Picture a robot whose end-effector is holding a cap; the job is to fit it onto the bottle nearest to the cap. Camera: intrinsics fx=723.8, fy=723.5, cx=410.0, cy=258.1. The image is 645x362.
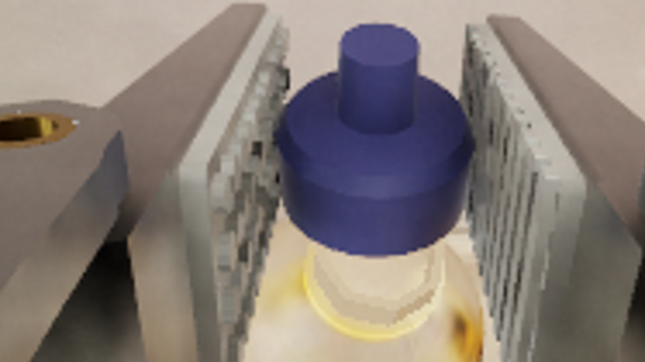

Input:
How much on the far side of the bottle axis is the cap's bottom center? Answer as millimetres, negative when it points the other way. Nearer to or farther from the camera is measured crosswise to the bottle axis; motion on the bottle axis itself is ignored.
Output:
2.3
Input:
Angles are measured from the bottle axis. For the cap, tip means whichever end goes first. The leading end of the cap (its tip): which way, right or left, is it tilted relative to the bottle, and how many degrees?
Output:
Right, 10°
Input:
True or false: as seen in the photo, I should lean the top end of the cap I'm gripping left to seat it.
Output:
False
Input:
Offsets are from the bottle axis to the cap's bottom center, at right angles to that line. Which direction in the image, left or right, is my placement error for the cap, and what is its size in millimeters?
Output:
Left, 3.6 mm
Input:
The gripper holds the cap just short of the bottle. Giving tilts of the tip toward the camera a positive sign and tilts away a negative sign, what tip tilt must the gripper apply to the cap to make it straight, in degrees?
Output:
-15°
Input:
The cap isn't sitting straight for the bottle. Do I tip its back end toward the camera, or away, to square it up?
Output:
Toward
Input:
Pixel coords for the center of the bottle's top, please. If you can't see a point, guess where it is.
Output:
(382, 248)
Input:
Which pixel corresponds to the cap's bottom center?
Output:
(374, 188)
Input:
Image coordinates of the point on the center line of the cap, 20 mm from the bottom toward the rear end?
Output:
(379, 59)
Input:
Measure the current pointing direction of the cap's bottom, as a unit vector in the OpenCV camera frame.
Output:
[-0.06, 0.67, 0.74]
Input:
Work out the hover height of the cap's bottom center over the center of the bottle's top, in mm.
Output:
11.5 mm
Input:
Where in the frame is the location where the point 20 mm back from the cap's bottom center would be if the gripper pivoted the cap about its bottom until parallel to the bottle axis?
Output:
(399, 97)
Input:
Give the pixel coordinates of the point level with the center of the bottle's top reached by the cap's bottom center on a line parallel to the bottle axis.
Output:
(363, 227)
